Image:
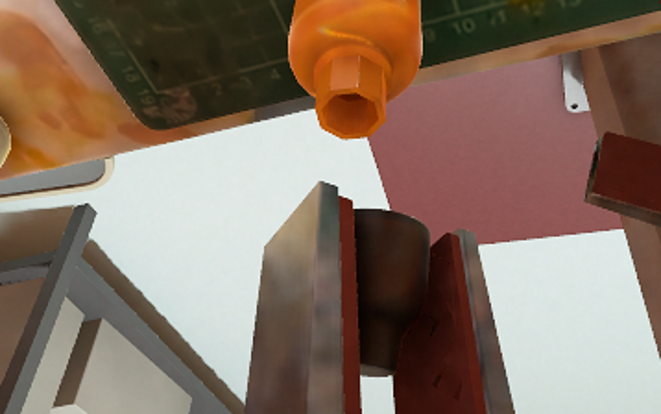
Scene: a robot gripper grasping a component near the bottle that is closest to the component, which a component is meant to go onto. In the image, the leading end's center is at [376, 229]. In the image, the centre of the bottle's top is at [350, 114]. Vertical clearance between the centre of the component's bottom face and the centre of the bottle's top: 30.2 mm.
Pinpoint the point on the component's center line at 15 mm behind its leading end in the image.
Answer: [369, 311]

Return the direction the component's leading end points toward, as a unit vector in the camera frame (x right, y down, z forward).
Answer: [0.12, -0.86, 0.49]

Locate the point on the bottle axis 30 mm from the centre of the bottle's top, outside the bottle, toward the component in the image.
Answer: [342, 225]

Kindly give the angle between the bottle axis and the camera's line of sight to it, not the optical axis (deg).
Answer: 42

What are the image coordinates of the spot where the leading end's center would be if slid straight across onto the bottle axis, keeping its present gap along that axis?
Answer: [342, 226]

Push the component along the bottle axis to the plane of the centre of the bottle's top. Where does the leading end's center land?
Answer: [379, 116]

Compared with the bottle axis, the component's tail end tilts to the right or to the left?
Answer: Left

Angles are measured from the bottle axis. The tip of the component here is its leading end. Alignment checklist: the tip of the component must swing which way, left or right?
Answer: left

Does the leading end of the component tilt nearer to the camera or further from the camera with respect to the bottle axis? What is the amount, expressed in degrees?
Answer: 18 degrees nearer

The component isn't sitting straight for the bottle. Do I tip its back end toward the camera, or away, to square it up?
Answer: Toward

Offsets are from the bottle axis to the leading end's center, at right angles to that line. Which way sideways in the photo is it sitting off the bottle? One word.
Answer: right

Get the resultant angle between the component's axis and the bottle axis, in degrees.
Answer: 18
